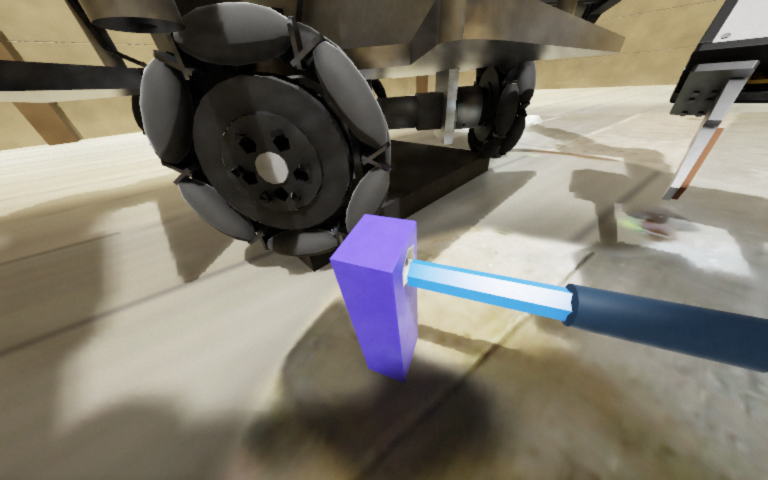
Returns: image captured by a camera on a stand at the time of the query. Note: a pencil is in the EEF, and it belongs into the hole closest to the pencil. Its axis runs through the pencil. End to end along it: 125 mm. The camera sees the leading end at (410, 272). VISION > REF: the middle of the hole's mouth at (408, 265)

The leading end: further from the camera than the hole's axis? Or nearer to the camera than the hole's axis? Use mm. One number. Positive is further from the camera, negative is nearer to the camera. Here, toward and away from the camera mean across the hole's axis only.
-1.4
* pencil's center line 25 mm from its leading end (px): (489, 288)
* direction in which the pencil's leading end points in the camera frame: [-0.93, -0.15, 0.34]
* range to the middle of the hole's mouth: 8.1 cm
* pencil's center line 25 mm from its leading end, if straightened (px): (489, 289)
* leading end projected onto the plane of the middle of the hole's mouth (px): (406, 271)
